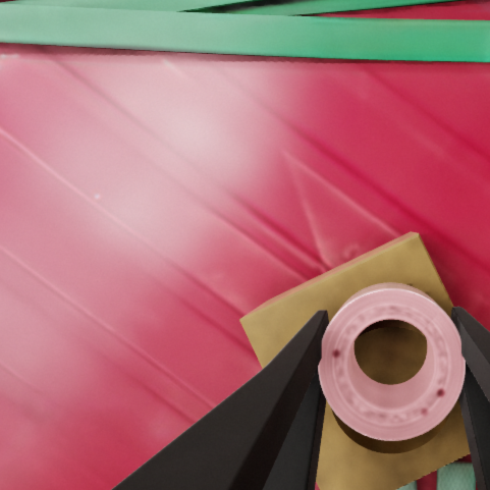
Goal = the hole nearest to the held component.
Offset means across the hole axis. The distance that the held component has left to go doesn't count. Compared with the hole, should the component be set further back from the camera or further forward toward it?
Further back
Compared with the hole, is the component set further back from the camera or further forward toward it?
Further forward
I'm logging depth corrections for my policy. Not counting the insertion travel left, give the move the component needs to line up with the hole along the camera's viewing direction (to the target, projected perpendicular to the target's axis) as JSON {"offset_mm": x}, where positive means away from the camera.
{"offset_mm": 15.8}
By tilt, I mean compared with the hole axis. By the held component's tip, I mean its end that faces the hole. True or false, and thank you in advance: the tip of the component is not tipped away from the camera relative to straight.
False
